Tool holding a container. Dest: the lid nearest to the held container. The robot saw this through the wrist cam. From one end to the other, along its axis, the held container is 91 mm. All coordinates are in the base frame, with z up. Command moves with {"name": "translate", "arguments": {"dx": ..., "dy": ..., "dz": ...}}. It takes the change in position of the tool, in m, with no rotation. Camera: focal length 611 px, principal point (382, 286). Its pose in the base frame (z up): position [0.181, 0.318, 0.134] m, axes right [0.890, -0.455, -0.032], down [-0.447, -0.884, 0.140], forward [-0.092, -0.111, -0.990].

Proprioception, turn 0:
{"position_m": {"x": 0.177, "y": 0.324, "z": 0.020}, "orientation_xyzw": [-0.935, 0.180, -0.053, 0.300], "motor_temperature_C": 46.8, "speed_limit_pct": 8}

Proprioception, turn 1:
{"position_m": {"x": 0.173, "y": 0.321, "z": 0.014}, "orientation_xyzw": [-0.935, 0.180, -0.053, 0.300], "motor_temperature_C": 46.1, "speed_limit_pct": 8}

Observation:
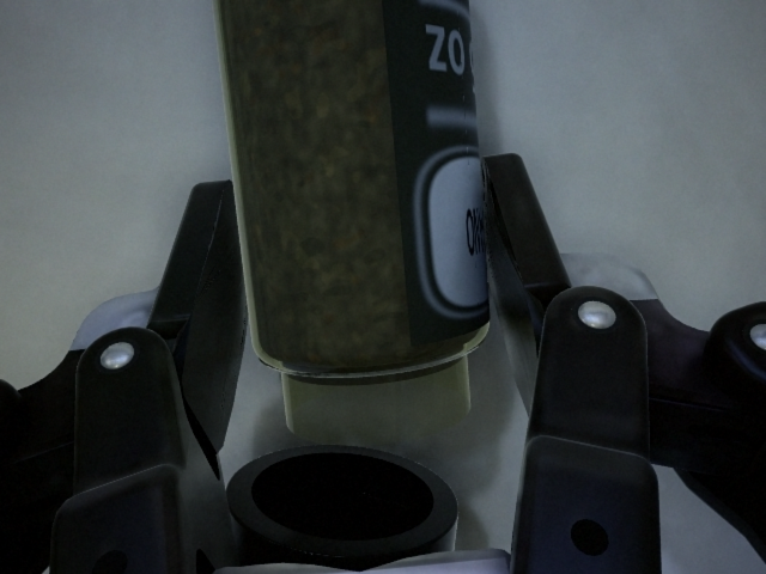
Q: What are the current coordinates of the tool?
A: {"x": 0.173, "y": 0.321, "z": 0.014}

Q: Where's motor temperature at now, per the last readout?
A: 46.1 C

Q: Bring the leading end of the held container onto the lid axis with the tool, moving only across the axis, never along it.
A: {"name": "translate", "arguments": {"dx": -0.004, "dy": 0.003, "dz": 0.000}}

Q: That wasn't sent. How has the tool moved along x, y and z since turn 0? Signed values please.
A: {"x": -0.004, "y": -0.003, "z": -0.006}
